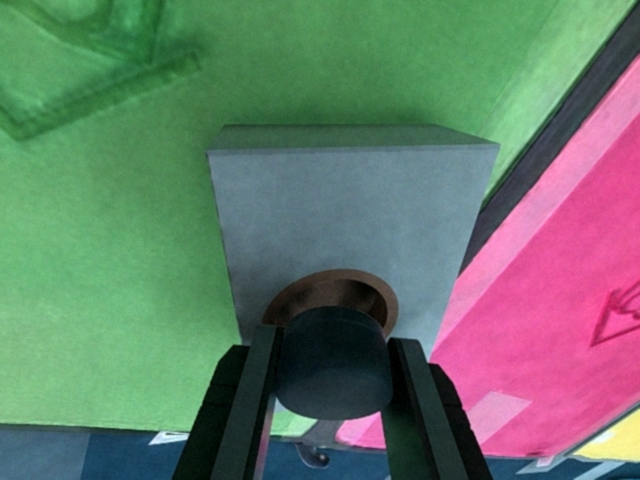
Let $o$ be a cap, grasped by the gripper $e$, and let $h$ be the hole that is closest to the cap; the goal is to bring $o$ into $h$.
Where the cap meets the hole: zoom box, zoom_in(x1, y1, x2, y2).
zoom_in(210, 230, 420, 440)
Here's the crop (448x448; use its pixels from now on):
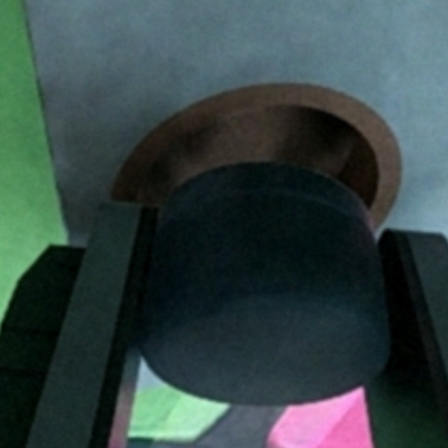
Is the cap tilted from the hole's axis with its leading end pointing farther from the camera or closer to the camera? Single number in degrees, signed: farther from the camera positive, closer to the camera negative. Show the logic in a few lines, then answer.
If it were straight, the cap would be seen about 51° from end-on
It's seen about 57° from end-on
Its back end leans 57 - 51 = 6° farther from the camera, so its leading end points closer to the camera
Final answer: -6
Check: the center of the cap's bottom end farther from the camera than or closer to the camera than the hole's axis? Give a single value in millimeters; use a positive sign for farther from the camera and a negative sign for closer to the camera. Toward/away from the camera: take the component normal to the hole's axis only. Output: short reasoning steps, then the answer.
Leading end at (262, 226), hole at (260, 202)
Gap along the axis ≈ 3.9 mm
Pushed straight in, it lands at (257, 204)
Its miss has a component of 1.4 px farther from the camera
Scale that way ≈ 4.81 px/mm
Offset = 1.4 / 4.81 = 0.3 mm
Final answer: +0.3
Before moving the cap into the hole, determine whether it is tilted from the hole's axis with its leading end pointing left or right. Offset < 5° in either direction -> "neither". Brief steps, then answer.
Leading end at (262, 226)
10 mm back along its center line: (264, 297)
If it were straight, that would be at (279, 290)
The difference has a component of 16.8 px left
At about 8.09 px/mm, that's 16.8 / 8.09 = 2.1 mm
Its back end leans asin(2.1 / 10) = 12° that way, so its leading end points right
Final answer: Right
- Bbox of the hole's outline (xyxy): [136, 105, 378, 282]
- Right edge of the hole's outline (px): (378, 169)
